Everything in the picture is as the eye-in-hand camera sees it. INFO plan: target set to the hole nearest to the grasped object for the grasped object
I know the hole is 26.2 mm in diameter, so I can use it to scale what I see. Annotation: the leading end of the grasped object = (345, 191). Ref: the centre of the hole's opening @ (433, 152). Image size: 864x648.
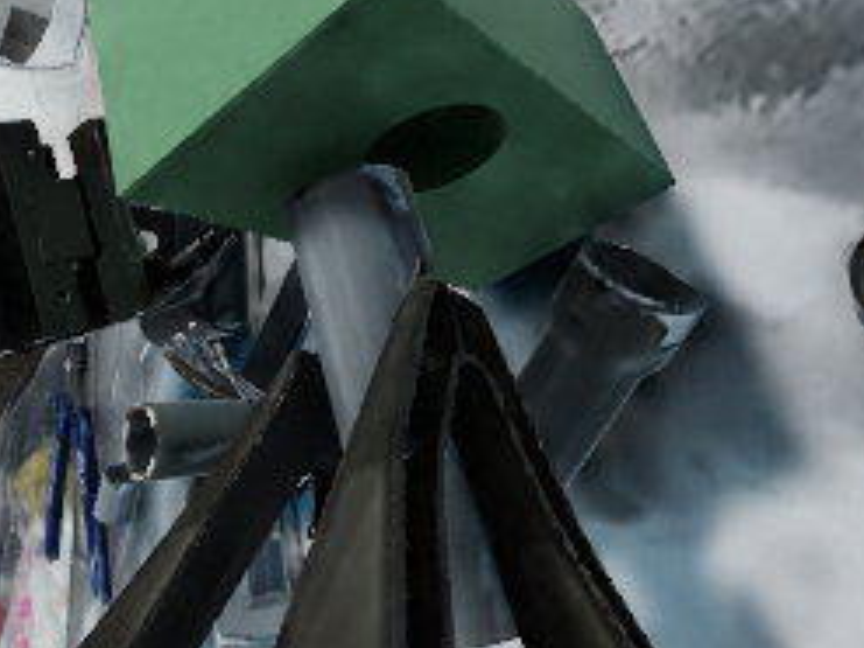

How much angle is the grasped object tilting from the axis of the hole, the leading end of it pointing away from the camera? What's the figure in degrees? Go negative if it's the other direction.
-7

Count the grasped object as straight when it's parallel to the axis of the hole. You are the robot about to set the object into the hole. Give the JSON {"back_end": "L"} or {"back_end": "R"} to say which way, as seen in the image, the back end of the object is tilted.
{"back_end": "L"}

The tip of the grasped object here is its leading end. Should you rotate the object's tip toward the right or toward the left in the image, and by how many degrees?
Toward the left, 2°

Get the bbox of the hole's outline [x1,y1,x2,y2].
[360, 103, 506, 193]

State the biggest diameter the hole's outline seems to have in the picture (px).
153

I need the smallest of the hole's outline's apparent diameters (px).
76

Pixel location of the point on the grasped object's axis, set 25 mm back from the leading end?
(383, 330)

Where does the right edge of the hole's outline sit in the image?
(506, 127)

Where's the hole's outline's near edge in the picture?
(424, 111)

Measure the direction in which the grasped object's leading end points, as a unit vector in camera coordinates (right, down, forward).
[-0.25, -0.91, 0.33]

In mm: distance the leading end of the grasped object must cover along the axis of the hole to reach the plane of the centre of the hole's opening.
2.7 mm

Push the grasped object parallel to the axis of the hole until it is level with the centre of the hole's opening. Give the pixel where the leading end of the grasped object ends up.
(341, 178)
